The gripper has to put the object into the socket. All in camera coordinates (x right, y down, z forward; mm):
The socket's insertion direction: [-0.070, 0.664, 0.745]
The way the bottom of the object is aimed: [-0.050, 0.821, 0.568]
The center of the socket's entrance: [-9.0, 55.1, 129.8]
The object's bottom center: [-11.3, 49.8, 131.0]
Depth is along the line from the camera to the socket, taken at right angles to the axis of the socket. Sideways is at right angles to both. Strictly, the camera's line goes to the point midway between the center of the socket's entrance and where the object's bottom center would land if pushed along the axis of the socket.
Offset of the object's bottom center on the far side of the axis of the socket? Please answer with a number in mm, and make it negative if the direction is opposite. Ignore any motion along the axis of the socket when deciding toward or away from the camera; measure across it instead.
+4.8
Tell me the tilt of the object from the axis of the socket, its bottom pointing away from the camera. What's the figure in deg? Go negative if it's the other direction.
-14
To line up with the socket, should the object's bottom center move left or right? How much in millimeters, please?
2.4 mm right
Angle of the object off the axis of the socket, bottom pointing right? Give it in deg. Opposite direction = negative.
+1
